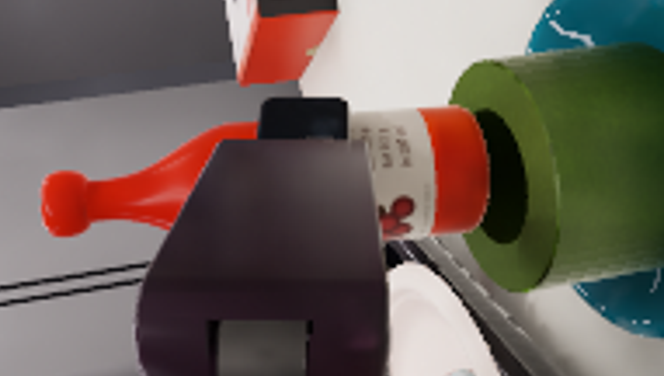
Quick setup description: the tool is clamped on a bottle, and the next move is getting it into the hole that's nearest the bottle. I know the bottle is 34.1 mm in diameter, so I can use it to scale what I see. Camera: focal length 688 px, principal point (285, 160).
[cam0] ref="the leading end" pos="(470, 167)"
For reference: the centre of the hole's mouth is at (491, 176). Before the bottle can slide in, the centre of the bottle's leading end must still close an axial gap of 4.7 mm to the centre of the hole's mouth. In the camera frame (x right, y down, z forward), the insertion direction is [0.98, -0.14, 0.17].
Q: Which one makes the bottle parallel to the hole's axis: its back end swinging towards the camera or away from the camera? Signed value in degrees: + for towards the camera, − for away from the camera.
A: 5
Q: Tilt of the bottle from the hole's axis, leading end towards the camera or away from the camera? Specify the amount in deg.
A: 5° towards
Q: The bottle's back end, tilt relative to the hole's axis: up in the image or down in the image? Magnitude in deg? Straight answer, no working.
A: 4° up
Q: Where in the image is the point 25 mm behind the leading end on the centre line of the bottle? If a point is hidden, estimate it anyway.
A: (377, 175)
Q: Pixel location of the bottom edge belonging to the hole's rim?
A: (503, 245)
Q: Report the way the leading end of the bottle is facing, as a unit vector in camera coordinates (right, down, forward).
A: [0.99, -0.09, 0.07]
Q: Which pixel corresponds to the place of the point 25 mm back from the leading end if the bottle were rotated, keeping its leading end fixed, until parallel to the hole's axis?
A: (380, 181)
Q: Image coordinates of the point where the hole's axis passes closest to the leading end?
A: (474, 179)
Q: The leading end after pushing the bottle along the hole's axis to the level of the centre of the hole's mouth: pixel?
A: (486, 164)
